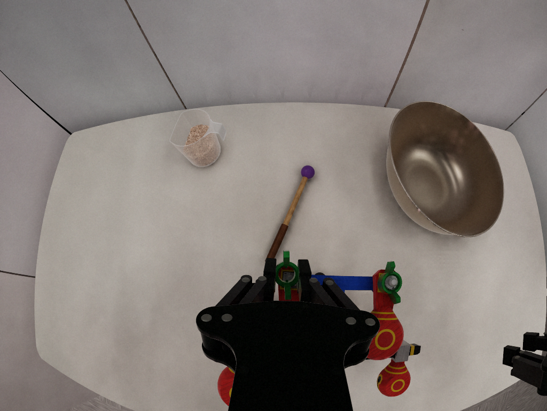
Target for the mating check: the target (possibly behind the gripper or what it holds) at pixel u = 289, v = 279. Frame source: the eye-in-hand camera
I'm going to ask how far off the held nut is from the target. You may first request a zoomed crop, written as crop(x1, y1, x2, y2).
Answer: crop(230, 230, 330, 330)
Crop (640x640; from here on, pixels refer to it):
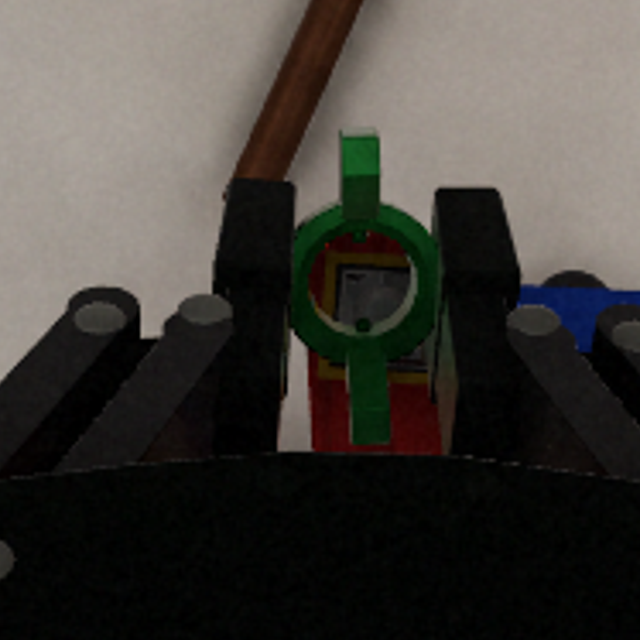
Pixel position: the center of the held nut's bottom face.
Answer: (359, 274)
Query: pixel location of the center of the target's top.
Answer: (382, 316)
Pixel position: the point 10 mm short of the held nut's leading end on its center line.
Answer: (362, 284)
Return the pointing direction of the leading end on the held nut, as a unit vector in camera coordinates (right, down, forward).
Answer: [0.01, 0.18, 0.98]
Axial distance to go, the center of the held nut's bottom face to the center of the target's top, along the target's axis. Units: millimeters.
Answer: Unclear from nearly end-on: probably 0 to 14 mm. A side view would help.
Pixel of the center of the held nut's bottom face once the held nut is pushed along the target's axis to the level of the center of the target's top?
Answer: (359, 275)
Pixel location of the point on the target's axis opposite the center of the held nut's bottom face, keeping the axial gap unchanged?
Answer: (382, 316)
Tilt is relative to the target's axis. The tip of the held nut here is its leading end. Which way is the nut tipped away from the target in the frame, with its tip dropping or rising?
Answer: rising
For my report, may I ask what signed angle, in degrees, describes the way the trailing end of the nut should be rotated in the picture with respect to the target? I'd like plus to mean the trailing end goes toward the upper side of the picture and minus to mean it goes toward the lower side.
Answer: +7°
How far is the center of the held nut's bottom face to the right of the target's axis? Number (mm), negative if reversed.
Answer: -2.6
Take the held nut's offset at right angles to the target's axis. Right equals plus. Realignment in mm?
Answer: 2.6 mm
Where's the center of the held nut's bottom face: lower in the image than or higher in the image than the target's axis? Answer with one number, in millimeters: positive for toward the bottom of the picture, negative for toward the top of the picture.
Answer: -4.8
